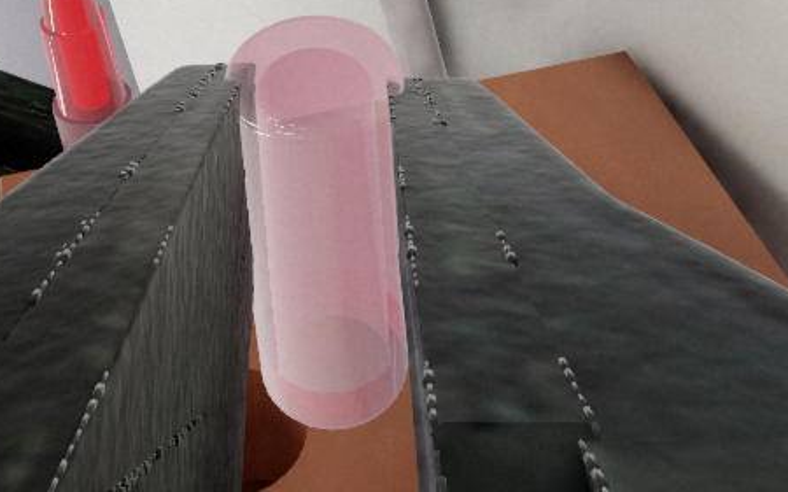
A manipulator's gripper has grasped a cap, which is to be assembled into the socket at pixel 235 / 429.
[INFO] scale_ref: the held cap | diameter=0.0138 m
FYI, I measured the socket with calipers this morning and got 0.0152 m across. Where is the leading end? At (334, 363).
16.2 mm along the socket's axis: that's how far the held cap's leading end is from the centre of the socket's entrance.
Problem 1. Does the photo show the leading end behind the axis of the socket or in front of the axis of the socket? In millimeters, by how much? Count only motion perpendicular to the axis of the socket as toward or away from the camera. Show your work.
Leading end at (334, 363), socket at (235, 429)
Gap along the axis ≈ 16.2 mm
Pushed straight in, it lands at (340, 455)
Its miss has a component of 41.4 px toward the viewer
Scale that way ≈ 8.5 px/mm
Offset = 41.4 / 8.5 = 4.9 mm
Answer: 4.9 mm in front

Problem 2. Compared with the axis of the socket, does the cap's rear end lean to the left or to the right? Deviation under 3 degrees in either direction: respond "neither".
neither

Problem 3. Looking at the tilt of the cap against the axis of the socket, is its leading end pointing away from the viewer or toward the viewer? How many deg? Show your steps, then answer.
If it were straight, the cap would be seen about 35° from end-on
It's seen about 31° from end-on
Its rear end leans 35 - 31 = 4° toward the viewer, so its leading end points away from the viewer
Answer: 4 degrees away

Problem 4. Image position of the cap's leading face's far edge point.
(324, 302)

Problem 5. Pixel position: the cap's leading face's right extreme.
(406, 352)

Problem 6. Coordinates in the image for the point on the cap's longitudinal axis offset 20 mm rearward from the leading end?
(324, 233)

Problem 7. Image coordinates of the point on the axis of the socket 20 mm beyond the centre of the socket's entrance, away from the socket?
(214, 312)

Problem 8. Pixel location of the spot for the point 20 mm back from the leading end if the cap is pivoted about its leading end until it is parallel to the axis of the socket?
(324, 220)

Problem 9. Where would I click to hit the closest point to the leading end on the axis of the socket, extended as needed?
(219, 337)
